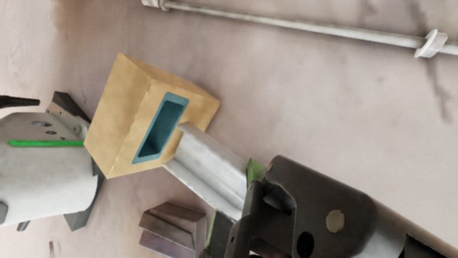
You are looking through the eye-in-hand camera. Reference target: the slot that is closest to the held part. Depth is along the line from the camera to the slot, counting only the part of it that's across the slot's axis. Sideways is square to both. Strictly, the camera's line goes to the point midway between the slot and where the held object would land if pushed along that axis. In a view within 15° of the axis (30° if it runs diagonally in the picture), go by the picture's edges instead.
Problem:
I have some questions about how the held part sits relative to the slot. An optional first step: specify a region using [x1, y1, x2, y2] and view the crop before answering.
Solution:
[110, 50, 290, 230]
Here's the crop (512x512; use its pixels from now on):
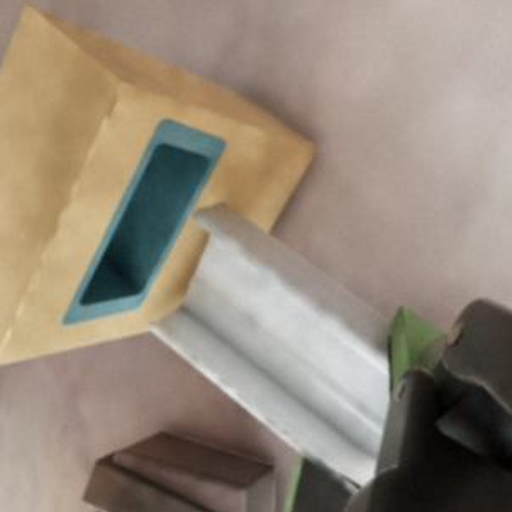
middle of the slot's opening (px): [147, 228]
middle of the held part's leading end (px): [186, 264]
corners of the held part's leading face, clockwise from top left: [193, 210], [228, 197], [180, 308], [146, 329]
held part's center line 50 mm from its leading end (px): [310, 360]
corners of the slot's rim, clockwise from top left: [158, 142], [215, 155], [139, 297], [77, 306]
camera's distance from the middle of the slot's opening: 14.7 cm
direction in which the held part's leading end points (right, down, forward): [-0.81, -0.56, 0.18]
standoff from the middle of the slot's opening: 5 mm
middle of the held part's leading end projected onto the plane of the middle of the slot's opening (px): [176, 255]
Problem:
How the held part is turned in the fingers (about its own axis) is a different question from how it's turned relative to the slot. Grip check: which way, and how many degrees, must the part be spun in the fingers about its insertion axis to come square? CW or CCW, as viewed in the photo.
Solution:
CW 11°
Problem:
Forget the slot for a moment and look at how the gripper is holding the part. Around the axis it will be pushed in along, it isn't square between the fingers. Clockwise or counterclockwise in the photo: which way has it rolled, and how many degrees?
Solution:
counterclockwise, 11 degrees
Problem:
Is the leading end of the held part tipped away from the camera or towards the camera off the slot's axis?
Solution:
towards
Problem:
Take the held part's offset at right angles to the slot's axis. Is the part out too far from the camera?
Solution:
Yes
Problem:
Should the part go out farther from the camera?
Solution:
No
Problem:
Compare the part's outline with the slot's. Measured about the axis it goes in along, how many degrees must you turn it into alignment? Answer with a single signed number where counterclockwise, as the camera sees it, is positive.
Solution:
-12 degrees
